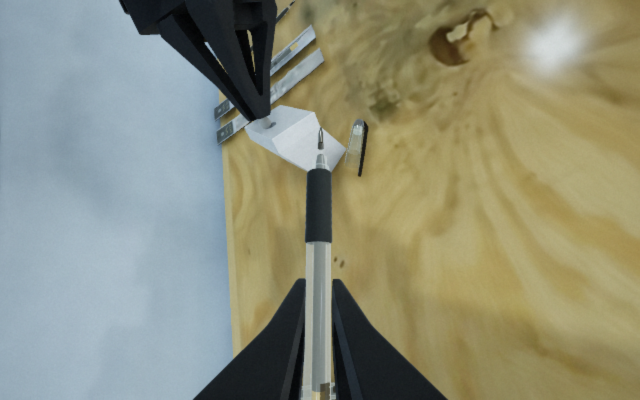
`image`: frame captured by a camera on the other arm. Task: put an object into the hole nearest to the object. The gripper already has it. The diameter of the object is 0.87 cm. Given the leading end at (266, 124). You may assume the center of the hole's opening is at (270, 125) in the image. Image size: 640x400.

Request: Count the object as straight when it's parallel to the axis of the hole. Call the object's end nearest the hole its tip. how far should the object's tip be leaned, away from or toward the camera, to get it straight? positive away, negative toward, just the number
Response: -12°

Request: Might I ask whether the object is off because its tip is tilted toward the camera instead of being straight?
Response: No

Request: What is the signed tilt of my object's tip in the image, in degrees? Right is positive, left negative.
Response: 10°

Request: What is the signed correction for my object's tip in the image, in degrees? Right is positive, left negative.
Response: -10°
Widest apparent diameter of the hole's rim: 13 px
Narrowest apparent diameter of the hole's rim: 5 px
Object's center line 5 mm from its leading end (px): (263, 120)
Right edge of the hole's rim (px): (276, 122)
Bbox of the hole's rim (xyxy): [264, 122, 276, 129]
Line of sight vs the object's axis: 60°
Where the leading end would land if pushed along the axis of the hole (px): (267, 126)
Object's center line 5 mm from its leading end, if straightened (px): (264, 119)
